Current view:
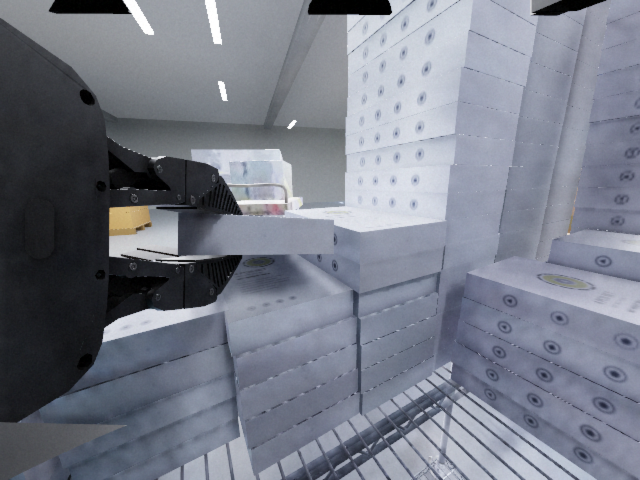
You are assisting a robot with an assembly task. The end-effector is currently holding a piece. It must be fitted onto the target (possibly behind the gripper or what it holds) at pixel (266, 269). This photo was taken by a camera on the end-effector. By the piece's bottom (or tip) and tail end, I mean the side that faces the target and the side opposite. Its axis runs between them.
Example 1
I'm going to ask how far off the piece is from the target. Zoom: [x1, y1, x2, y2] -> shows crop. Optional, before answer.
[90, 120, 450, 480]
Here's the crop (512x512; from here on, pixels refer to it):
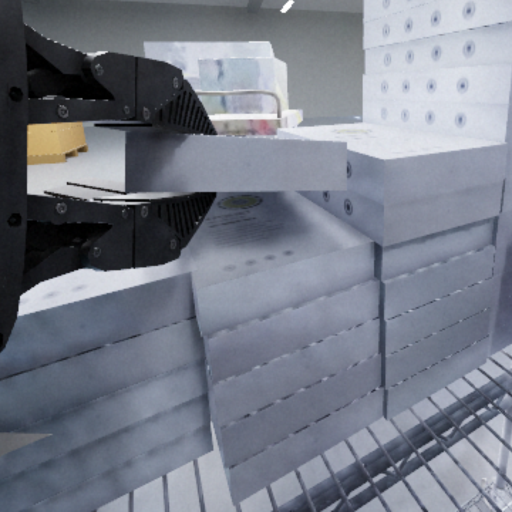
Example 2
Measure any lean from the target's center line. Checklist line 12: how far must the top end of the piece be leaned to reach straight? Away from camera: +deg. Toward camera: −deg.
-12°
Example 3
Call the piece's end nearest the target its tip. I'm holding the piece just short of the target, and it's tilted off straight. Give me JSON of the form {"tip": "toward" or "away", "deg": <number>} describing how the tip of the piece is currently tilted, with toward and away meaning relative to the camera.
{"tip": "toward", "deg": 12}
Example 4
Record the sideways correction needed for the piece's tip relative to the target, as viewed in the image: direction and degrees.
Right, 5°
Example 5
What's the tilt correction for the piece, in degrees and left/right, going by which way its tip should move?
5° right
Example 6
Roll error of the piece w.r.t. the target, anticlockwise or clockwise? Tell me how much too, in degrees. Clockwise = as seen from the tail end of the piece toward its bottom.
7° clockwise
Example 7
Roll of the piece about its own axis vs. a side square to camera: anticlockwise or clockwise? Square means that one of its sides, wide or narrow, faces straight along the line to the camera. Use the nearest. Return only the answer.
anticlockwise
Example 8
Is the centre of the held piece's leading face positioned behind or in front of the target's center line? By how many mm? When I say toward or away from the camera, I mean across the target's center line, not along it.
Unclear from this view: somewhere between 17.0 mm in front and 2.0 mm in front. I'd look again from closer, or from another side.
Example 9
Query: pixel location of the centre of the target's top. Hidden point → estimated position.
(250, 212)
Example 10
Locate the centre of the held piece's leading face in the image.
(230, 183)
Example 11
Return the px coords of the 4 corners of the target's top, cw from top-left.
(167, 193), (274, 178), (375, 240), (195, 289)
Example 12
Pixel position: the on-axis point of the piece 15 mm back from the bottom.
(230, 164)
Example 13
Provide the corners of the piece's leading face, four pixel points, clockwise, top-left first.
(124, 192), (162, 179), (275, 179), (346, 190)
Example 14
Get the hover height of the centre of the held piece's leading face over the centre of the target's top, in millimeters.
27.7
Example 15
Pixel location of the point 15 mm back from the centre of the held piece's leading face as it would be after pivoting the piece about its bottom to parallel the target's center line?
(229, 164)
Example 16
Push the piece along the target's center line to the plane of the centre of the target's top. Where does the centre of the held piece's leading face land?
(233, 216)
